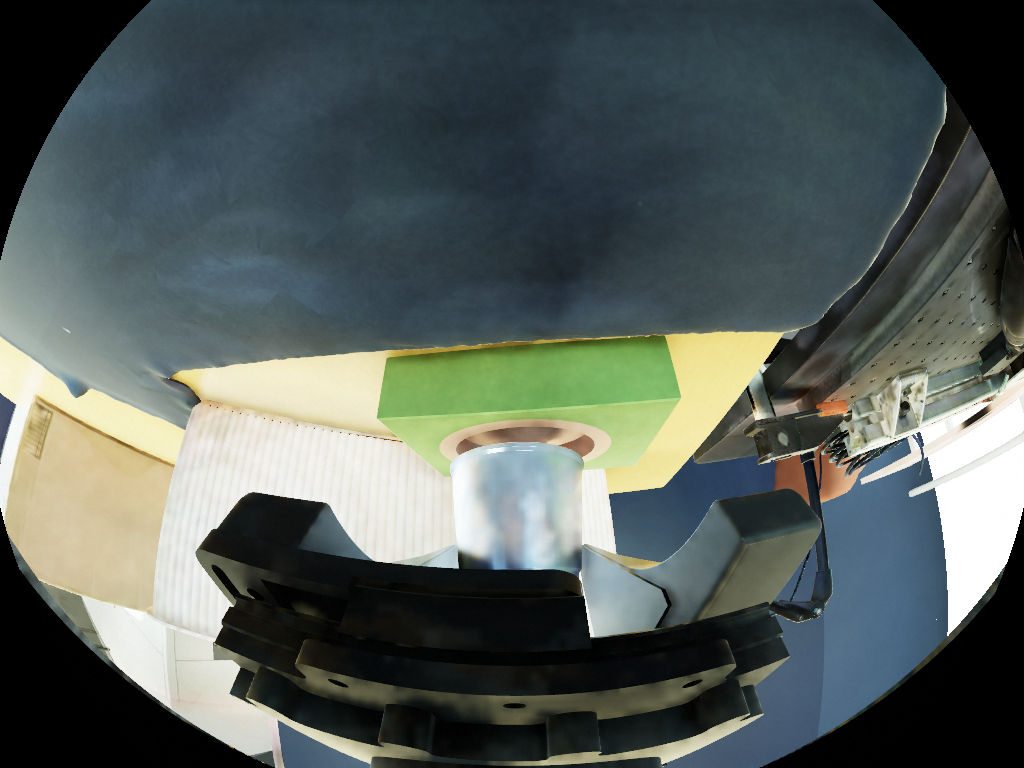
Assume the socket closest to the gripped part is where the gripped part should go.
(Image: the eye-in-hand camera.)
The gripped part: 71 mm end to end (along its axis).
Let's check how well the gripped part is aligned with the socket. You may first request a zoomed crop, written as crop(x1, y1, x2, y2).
crop(410, 390, 670, 650)
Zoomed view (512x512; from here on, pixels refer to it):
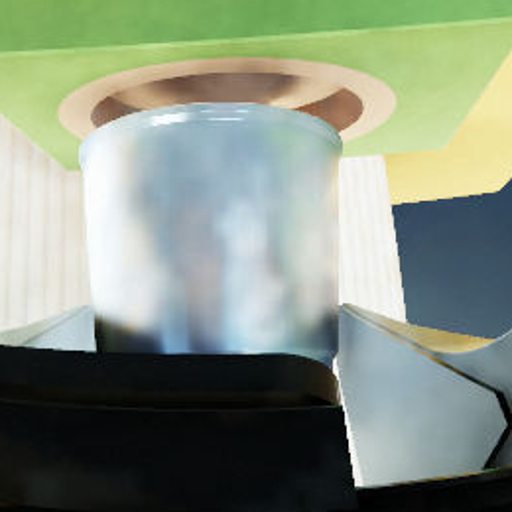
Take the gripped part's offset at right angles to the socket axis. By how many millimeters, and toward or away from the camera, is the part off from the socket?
3.5 mm toward the camera.
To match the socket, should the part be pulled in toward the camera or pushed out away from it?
Pushed out
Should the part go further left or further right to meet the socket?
right
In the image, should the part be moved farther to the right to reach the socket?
Yes
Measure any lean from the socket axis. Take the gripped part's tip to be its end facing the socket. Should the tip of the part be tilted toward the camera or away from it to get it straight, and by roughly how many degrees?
Toward the camera, 6°
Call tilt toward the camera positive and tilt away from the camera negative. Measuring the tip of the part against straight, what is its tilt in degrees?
-6°
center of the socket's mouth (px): (227, 120)
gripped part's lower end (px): (210, 154)
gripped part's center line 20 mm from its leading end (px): (213, 230)
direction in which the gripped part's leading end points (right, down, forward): [-0.03, -0.82, 0.57]
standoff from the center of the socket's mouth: 10.2 mm
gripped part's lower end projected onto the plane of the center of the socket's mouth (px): (209, 116)
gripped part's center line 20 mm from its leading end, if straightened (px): (212, 232)
